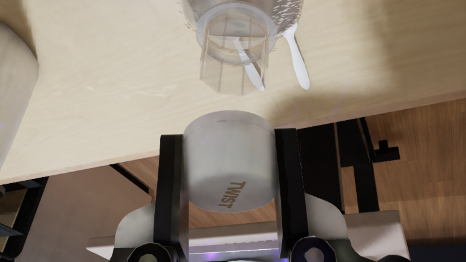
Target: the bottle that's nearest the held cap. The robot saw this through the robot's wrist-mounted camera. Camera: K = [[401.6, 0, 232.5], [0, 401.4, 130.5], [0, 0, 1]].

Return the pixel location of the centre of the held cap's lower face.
[228, 138]
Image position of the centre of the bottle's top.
[233, 73]
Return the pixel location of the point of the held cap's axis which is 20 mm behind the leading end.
[230, 190]
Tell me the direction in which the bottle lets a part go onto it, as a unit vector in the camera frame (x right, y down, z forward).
[0.07, -0.83, 0.56]
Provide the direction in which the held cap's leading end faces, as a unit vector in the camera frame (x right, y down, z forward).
[-0.03, -0.82, 0.58]
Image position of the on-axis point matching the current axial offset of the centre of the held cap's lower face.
[228, 129]
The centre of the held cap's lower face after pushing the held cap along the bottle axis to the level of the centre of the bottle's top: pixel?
[233, 83]
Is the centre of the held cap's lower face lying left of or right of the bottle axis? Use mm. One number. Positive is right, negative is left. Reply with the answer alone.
1
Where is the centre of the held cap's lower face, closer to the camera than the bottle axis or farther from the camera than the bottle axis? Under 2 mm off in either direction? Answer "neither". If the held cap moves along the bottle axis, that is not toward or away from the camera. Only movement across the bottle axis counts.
Farther
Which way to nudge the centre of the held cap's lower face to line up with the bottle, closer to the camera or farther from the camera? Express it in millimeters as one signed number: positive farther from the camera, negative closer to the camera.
-5
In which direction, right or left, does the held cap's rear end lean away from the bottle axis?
Right
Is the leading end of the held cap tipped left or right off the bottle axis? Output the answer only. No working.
Left
